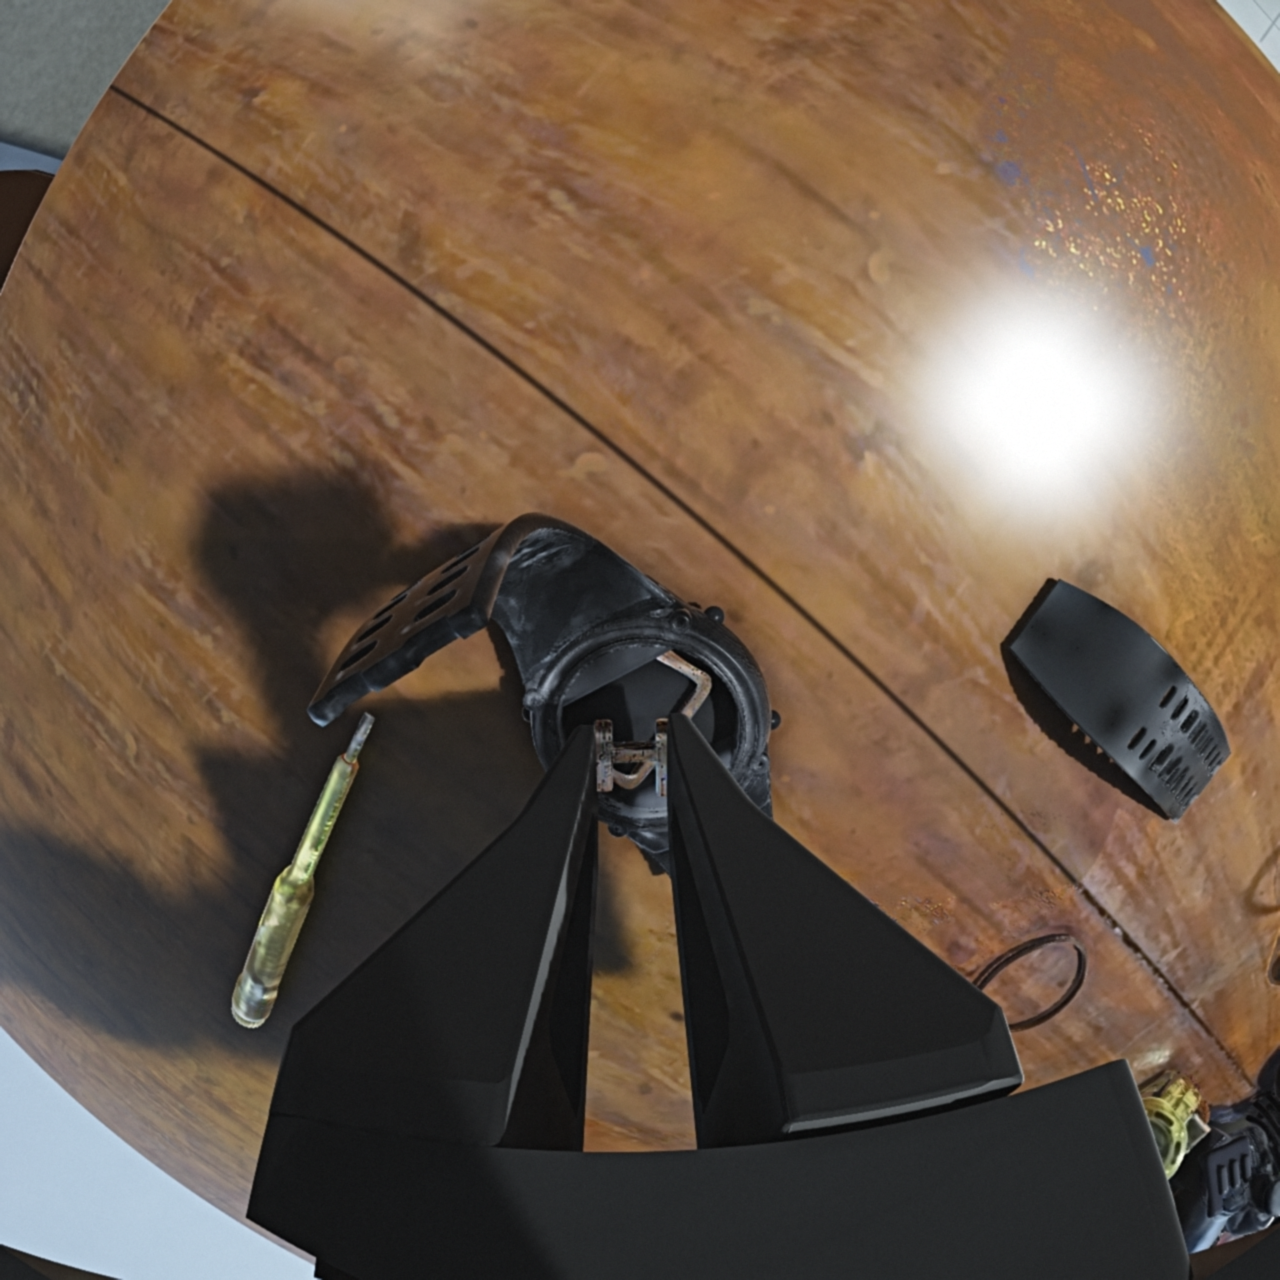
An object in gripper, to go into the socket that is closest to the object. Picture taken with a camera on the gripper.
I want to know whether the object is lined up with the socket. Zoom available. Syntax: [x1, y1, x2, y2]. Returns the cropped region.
[430, 570, 770, 910]
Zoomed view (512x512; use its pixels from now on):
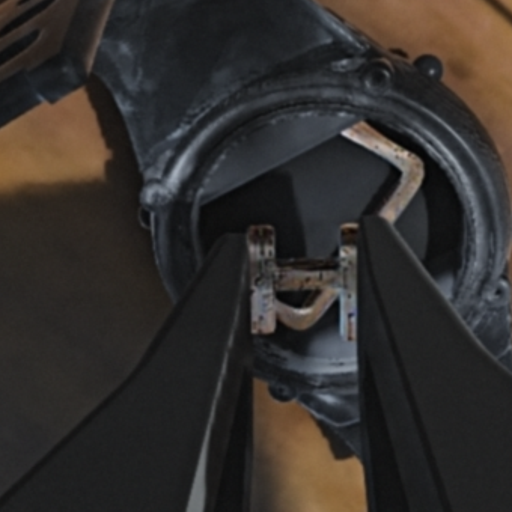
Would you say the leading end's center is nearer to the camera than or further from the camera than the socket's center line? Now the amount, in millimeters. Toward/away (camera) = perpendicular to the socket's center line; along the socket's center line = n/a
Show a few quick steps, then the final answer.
Leading end at (307, 277), socket at (326, 247)
Gap along the axis ≈ 9.5 mm
Pushed straight in, it lands at (314, 245)
Its miss has a component of 0.0 px nearer to the camera
Scale that way ≈ 7.13 px/mm
Offset = 0.0 / 7.13 = 0.0 mm
Answer: 0.0 mm
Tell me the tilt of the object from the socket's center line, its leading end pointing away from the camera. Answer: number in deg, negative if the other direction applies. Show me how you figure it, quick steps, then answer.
If it were straight, the object would be seen about 27° from end-on
It's seen about 22° from end-on
Its tail end leans 27 - 22 = 5° nearer to the camera, so its leading end points further from the camera
Answer: +5
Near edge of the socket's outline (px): (353, 114)
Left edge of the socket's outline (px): (188, 219)
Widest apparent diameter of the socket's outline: 281 px
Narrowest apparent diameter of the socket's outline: 254 px
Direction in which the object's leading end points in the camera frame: [-0.01, -0.22, 0.98]
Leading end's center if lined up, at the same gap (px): (320, 280)
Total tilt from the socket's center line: 7°
